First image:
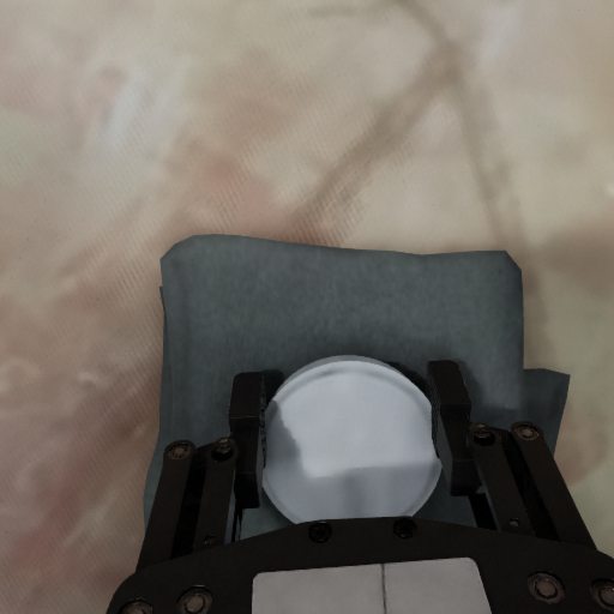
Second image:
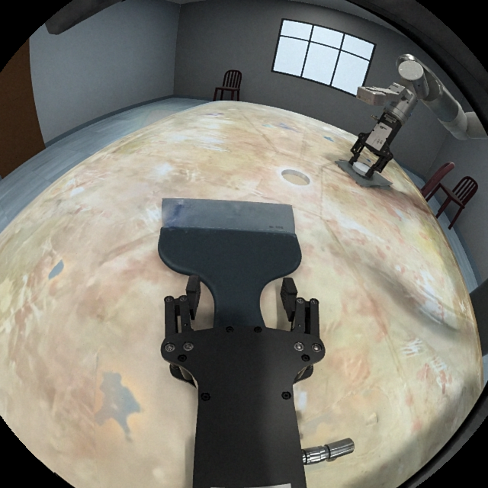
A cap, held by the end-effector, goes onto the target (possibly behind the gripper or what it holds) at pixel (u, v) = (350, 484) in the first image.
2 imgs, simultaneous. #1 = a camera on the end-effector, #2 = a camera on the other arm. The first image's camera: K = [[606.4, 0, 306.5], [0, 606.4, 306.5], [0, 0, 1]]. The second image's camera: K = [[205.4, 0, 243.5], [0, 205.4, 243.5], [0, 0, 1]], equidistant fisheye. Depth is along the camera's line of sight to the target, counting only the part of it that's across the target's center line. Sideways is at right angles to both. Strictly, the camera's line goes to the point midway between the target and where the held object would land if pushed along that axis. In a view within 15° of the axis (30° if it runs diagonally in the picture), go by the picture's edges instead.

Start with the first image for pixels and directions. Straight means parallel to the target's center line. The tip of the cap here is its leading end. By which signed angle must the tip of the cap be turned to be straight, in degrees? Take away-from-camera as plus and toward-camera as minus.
-3°
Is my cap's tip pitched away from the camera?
Yes.
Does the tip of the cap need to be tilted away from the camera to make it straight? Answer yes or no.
no
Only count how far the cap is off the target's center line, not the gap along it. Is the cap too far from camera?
No
